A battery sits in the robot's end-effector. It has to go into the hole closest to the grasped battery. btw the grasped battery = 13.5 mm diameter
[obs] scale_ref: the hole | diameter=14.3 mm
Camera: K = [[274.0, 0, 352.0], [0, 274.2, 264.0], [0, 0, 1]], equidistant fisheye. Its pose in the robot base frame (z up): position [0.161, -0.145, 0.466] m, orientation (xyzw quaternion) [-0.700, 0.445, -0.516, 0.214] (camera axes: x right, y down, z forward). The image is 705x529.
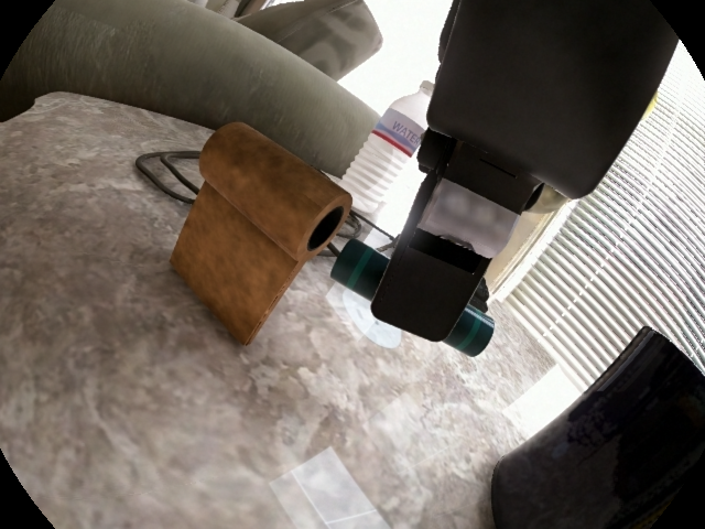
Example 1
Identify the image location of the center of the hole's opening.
(325, 229)
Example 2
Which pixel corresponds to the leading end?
(340, 256)
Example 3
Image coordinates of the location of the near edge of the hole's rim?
(319, 223)
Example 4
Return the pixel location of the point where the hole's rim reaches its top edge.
(341, 209)
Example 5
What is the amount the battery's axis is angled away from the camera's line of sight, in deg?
82
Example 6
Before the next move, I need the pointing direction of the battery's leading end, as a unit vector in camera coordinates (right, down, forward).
[-0.86, -0.50, 0.08]
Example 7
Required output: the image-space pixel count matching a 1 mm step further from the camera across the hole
1.1
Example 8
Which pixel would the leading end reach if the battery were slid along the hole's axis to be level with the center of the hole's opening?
(319, 240)
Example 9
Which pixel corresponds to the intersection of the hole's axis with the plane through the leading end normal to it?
(347, 245)
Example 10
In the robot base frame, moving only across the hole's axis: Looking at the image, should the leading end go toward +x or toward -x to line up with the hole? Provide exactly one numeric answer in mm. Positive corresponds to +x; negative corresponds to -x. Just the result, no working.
0
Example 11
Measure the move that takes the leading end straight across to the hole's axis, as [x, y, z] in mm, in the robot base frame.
[-0.3, 0.1, 4.1]
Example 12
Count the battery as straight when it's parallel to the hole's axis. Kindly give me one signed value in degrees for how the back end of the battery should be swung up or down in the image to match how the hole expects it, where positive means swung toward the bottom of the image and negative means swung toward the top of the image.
+9°
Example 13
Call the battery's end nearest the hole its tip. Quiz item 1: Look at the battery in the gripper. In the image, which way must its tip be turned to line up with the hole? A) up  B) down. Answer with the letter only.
A
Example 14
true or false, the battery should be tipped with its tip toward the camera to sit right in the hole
false
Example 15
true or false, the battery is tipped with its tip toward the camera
true
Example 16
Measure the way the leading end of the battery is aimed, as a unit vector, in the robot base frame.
[0.21, 0.97, -0.11]
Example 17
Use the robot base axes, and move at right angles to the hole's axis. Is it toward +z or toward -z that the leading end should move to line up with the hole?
+z
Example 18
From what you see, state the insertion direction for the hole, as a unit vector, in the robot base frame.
[0.33, 0.94, 0.00]
